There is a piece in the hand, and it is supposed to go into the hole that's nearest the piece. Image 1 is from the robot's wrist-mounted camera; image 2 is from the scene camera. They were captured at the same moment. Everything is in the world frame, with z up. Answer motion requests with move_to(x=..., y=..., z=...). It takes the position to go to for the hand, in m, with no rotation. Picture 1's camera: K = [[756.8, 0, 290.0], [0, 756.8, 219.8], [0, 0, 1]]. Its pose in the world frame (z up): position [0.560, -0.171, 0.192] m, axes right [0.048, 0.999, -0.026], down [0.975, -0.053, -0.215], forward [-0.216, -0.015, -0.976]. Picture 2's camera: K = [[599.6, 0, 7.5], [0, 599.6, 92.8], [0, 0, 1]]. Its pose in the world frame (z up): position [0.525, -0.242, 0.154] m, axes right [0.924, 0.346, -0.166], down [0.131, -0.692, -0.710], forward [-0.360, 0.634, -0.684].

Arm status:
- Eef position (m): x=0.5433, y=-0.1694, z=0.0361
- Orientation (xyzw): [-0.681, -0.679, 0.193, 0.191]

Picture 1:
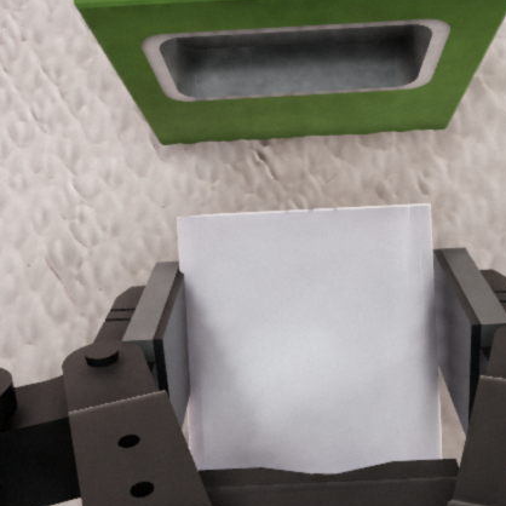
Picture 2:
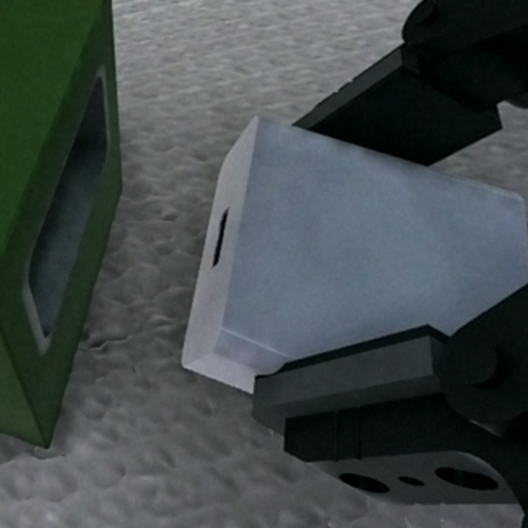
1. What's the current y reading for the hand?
-0.1694 m
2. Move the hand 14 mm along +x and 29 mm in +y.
move_to(x=0.5573, y=-0.1404, z=0.0361)
